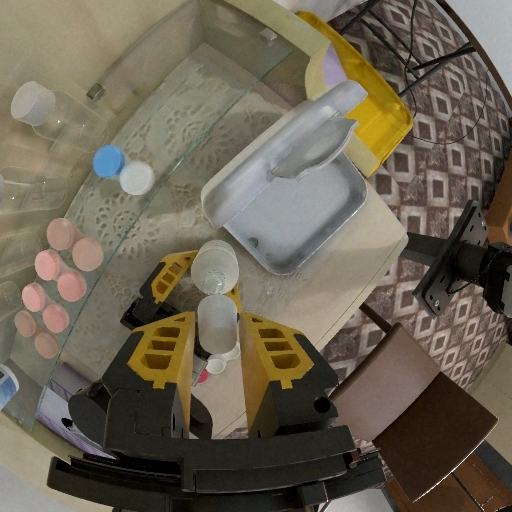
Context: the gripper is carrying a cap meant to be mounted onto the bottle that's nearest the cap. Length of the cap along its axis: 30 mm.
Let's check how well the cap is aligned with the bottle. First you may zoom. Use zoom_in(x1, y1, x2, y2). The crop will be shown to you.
zoom_in(160, 260, 260, 360)
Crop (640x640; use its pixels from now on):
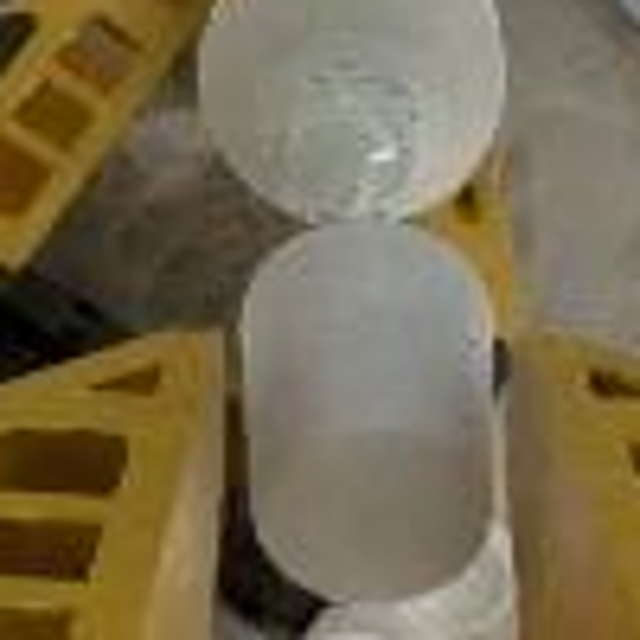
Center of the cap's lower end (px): (367, 326)
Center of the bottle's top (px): (338, 192)
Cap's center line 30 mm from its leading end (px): (373, 522)
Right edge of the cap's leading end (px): (492, 330)
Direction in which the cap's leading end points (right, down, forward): [-0.15, -0.35, 0.92]
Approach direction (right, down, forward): [-0.14, -0.20, 0.97]
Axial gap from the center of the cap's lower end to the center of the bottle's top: 26.8 mm
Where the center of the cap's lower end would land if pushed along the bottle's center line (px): (368, 231)
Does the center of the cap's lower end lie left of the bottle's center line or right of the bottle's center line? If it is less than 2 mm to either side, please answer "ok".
Right
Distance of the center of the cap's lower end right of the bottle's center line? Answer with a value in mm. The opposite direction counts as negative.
3.7
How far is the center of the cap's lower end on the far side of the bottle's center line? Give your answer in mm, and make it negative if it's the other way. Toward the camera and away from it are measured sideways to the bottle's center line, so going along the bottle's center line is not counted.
4.5
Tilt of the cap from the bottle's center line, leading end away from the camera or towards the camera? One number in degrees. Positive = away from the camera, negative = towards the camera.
-9
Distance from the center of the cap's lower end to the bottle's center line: 5.8 mm
